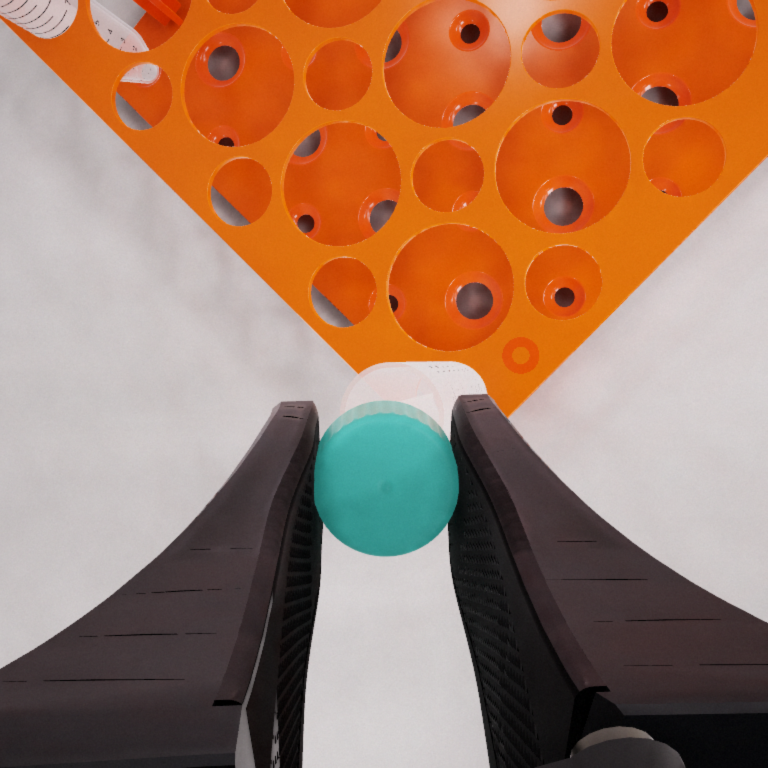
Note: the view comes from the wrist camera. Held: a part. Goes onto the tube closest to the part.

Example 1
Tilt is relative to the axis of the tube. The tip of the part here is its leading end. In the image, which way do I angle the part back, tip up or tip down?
Tip down
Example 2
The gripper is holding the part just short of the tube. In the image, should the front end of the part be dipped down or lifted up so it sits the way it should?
down
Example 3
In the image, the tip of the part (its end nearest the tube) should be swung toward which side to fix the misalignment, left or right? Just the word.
right
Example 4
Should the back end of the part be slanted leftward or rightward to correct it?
It should be slanted leftward.
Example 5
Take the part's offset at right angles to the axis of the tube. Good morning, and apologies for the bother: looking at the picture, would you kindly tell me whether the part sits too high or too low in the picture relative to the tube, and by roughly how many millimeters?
Too low, by 7.7 mm
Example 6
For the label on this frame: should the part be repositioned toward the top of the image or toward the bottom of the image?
Top
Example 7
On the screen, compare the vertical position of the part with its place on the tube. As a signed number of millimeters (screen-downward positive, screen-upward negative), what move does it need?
-7.7 mm
